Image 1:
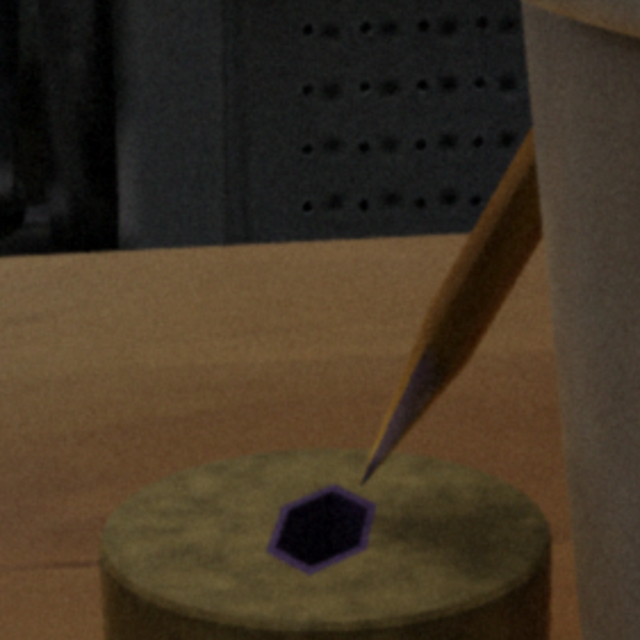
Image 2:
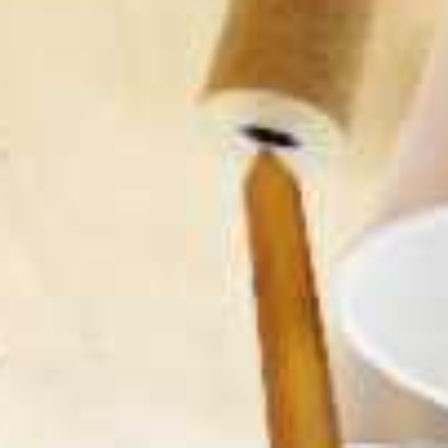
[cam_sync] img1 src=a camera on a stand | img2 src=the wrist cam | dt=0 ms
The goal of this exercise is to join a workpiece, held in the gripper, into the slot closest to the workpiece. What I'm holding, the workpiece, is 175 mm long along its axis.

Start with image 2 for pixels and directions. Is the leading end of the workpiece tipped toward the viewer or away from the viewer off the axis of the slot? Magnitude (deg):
away, 27 degrees
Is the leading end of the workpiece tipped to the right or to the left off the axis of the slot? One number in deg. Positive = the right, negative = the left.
-12
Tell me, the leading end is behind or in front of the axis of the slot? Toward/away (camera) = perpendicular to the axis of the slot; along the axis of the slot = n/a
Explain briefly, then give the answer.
Image 2: leading end at [264, 141], slot at [270, 136]
Image 1: leading end at [361, 483], slot at [323, 527]
Let g be the gap along the axis, d the offset away from image 2's camera, and s the offset to the right in image 2
s ≈ -0.8 mm
In image 2 it looks 1.4 mm out along the axis: 0.85 g + 0.53 d = 1.4
In image 1 it looks 3.0 mm across the axis (right is positive): -0.99 d - 0.14 s = 3.0
Solving: g = 3.5 mm, d = -2.9 mm
Answer: in front
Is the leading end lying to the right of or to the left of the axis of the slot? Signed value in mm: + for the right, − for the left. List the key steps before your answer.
Leading end at [264, 141], slot at [270, 136]
Gap along the axis ≈ 3.5 mm
Pushed straight in, it lands at [268, 129]
Its miss has a component of 3.8 px to the left
Scale that way ≈ 4.52 px/mm
Offset = 3.8 / 4.52 = 0.8 mm
Answer: -0.8
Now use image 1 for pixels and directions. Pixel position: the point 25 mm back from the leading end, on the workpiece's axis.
[508, 230]
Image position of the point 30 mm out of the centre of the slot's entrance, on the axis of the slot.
[316, 148]
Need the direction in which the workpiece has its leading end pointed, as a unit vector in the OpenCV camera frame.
[-0.35, 0.71, 0.62]
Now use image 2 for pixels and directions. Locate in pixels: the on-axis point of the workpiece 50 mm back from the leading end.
[285, 286]
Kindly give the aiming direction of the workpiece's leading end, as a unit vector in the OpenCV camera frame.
[0.02, -0.73, 0.69]
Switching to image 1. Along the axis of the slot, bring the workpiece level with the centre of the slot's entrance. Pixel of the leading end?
[362, 524]
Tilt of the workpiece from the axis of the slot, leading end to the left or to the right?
left
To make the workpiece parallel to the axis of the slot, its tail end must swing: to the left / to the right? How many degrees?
left, 25 degrees
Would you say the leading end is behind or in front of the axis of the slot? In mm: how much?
behind, 0.5 mm
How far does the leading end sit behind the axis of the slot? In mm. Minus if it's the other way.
0.5
